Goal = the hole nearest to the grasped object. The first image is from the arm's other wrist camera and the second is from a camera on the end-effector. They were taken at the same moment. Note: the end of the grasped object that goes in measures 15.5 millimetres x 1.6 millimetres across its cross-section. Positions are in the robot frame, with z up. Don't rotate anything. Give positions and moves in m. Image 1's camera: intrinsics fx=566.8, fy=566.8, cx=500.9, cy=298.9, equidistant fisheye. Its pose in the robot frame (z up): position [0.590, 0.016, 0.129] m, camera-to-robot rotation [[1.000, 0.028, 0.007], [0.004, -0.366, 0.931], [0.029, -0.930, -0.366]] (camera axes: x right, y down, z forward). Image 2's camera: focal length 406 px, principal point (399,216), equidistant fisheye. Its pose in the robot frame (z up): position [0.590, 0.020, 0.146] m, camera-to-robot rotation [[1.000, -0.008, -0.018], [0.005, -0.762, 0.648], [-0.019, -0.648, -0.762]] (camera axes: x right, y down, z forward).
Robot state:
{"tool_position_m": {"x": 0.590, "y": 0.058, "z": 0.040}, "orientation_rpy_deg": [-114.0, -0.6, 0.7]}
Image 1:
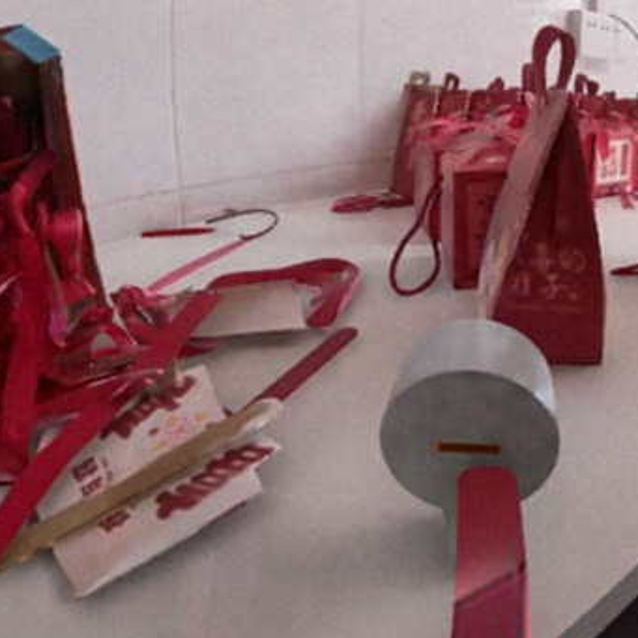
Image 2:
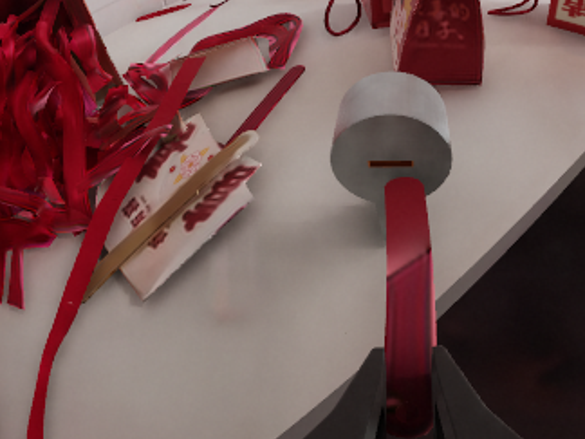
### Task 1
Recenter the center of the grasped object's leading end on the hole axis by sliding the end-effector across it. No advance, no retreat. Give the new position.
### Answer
{"x": 0.584, "y": 0.058, "z": 0.040}
